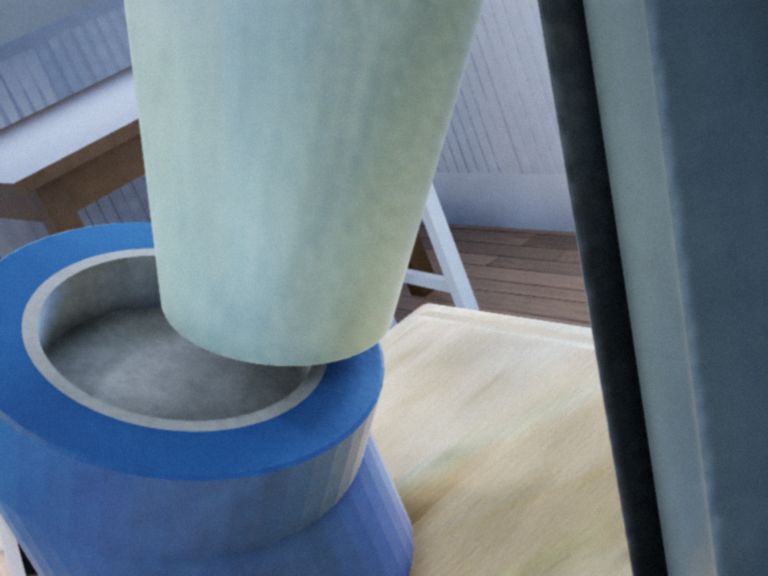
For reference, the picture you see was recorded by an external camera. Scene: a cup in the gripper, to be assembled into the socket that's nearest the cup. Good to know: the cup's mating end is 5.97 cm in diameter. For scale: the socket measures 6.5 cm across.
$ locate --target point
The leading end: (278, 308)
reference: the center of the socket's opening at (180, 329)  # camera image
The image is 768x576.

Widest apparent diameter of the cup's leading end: 231 px
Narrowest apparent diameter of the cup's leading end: 109 px
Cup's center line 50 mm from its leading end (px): (294, 110)
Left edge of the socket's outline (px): (41, 307)
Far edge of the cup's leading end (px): (283, 259)
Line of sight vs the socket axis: 54°
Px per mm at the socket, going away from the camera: 2.5
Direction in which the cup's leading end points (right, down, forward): [-0.12, 0.89, 0.45]
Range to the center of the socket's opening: 25.8 cm
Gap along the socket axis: 0.006 m
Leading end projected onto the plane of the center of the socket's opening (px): (273, 330)
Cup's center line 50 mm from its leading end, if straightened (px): (315, 122)

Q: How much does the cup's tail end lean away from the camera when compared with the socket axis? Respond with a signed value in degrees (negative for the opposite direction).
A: 6

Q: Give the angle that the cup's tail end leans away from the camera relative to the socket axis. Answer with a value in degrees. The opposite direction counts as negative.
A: 6

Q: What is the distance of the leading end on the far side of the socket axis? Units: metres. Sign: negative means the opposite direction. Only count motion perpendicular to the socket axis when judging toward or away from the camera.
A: 0.006

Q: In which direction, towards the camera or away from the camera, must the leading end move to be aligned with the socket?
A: Towards

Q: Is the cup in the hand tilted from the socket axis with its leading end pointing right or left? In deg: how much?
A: Right, 6°

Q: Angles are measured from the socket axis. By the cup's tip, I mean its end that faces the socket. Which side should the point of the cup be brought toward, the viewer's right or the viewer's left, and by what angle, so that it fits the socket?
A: The viewer's left, 6°
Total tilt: 8°
